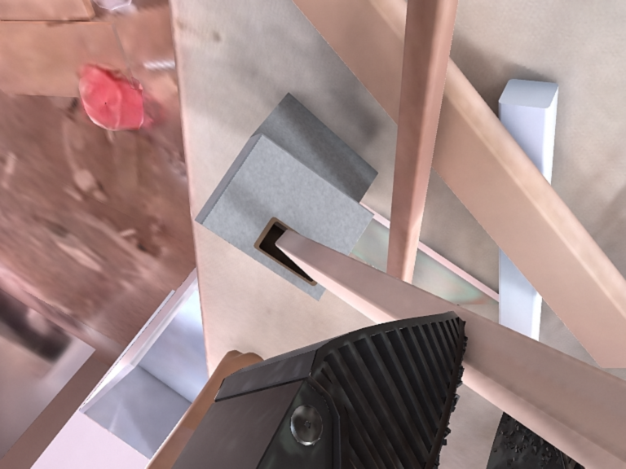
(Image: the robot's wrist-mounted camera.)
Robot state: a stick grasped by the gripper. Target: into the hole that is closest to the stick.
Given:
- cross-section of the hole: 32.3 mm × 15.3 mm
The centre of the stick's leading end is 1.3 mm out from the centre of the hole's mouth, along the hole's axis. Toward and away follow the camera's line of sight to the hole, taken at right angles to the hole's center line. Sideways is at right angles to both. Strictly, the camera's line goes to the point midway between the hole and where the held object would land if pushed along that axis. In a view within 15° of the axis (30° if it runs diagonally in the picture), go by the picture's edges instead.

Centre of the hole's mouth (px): (294, 251)
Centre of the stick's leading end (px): (301, 254)
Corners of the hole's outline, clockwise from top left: (275, 220), (328, 256), (311, 282), (258, 247)
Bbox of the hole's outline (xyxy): [258, 220, 328, 282]
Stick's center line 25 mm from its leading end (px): (313, 262)
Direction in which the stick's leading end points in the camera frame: [-0.25, -0.10, 0.96]
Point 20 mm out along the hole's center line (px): (304, 256)
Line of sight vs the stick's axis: 15°
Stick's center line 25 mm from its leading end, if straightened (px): (314, 260)
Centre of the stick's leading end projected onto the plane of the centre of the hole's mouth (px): (300, 254)
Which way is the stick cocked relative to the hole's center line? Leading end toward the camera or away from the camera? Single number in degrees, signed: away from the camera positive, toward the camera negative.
0
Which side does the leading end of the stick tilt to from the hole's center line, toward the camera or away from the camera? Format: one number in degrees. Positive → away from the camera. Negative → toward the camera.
0
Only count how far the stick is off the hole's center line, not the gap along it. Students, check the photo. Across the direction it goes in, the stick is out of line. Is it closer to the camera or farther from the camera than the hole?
Farther
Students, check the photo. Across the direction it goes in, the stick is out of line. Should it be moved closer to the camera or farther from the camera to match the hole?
Closer
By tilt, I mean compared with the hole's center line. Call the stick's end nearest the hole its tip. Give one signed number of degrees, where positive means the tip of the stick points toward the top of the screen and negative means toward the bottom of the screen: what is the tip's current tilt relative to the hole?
2
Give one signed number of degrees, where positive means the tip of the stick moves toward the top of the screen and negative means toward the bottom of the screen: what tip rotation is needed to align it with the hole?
-2
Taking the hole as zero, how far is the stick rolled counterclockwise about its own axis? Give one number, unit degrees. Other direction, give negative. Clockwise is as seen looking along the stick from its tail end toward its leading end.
-9
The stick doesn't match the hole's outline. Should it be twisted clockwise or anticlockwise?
anticlockwise
